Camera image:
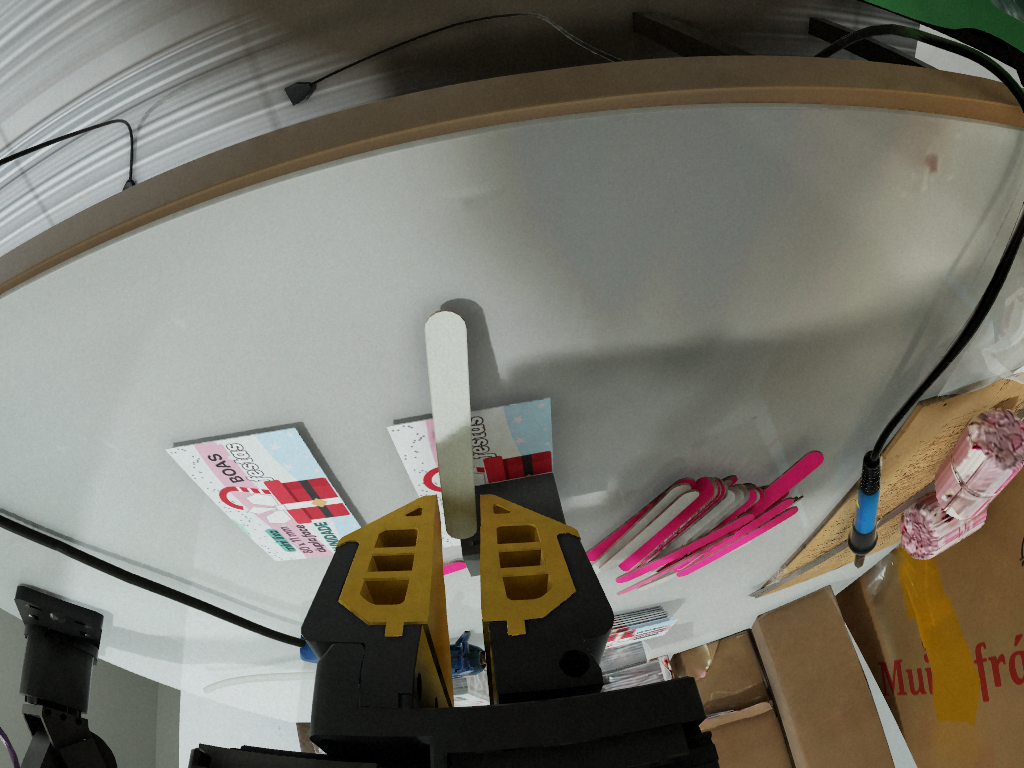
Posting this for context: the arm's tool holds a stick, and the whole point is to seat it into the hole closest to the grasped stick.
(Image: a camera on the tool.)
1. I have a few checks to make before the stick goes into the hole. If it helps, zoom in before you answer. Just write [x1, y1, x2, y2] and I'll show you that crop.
[370, 430, 520, 580]
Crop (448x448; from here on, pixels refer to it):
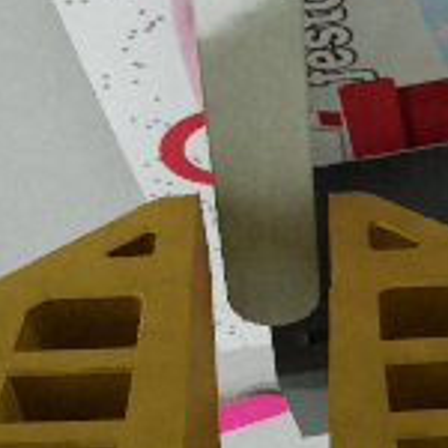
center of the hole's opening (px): (353,329)
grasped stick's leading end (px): (276,322)
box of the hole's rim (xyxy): [304, 313, 401, 345]
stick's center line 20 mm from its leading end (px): (264,196)
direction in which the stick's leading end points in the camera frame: [0.00, 0.84, 0.55]
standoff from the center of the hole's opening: 5 mm
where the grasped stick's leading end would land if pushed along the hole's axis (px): (284,342)
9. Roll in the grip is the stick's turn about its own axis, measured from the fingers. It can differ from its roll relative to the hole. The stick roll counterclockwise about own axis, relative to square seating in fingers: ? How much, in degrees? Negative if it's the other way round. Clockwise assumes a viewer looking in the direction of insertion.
2
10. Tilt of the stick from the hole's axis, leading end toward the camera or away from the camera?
toward
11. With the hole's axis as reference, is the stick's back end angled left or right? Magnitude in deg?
right, 10°
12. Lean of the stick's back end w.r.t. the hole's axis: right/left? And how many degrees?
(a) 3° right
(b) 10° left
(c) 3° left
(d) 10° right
d
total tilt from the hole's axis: 16°
